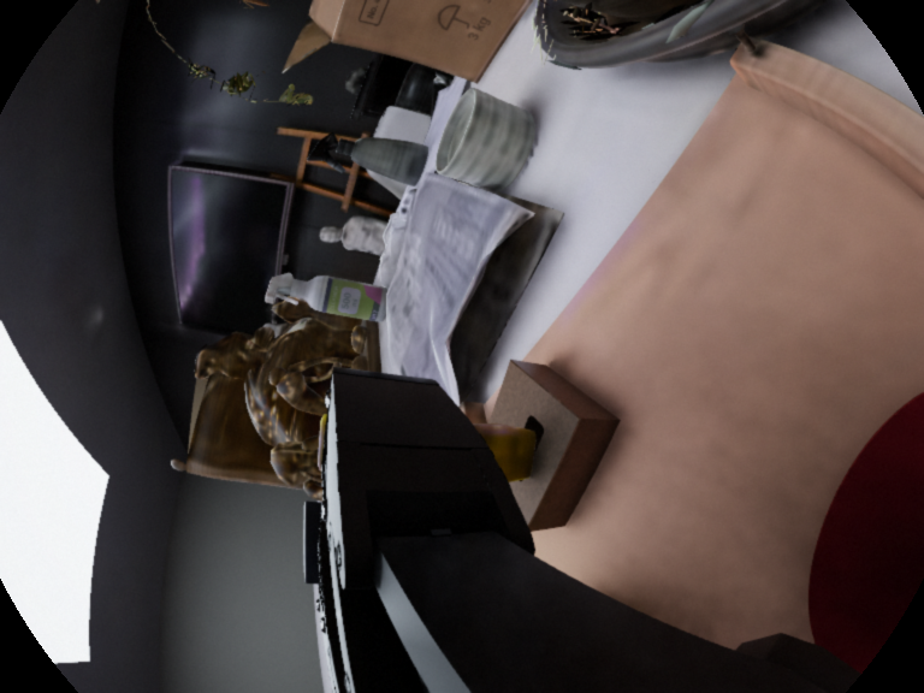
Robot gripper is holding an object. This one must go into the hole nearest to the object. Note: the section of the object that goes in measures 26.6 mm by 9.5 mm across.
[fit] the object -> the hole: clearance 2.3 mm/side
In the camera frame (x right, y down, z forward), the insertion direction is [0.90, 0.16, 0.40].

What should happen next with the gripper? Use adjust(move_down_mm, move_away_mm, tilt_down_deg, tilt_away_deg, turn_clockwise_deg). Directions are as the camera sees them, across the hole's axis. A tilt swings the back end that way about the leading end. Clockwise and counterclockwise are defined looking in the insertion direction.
adjust(-2.3, 4.7, 0, -3, 22)
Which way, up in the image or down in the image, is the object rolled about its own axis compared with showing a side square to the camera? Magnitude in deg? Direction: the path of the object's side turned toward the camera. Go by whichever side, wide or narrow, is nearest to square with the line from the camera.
down, 13°
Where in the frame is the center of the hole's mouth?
[525, 449]
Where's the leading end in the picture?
[530, 454]
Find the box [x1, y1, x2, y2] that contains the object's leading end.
[522, 428, 538, 479]
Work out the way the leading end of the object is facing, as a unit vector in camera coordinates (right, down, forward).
[0.93, 0.13, 0.35]
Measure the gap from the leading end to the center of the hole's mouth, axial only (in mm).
1 mm
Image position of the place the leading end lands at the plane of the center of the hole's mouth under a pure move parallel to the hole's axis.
[531, 454]
